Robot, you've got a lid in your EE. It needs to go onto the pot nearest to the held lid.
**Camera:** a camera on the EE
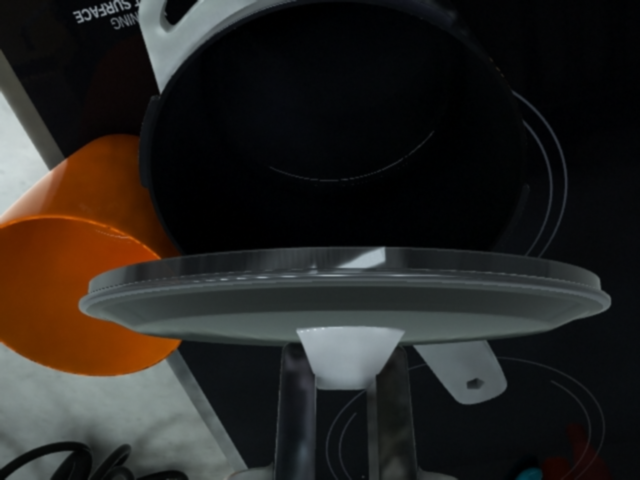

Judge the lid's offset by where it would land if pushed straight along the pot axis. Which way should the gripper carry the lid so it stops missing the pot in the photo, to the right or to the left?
It should carry it to the left.
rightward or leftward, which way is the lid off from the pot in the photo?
rightward
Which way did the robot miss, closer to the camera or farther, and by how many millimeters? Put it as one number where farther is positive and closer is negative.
-6.1 mm
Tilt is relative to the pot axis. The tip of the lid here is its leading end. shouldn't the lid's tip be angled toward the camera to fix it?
no
